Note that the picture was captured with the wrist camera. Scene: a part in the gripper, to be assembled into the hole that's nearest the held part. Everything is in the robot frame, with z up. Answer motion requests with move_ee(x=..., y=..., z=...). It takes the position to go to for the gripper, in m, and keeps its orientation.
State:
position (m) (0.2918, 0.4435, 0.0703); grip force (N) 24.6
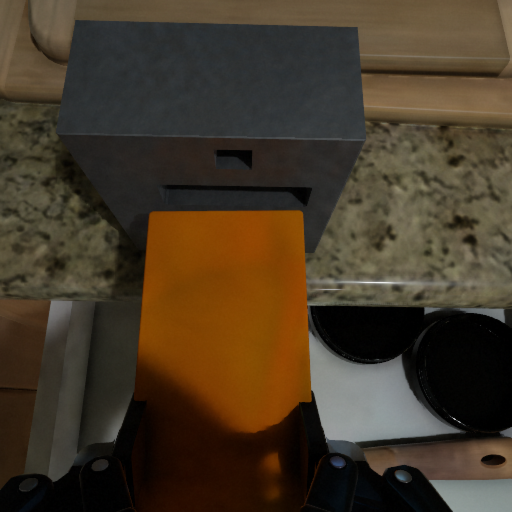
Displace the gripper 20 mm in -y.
move_ee(x=0.2918, y=0.4235, z=0.0703)
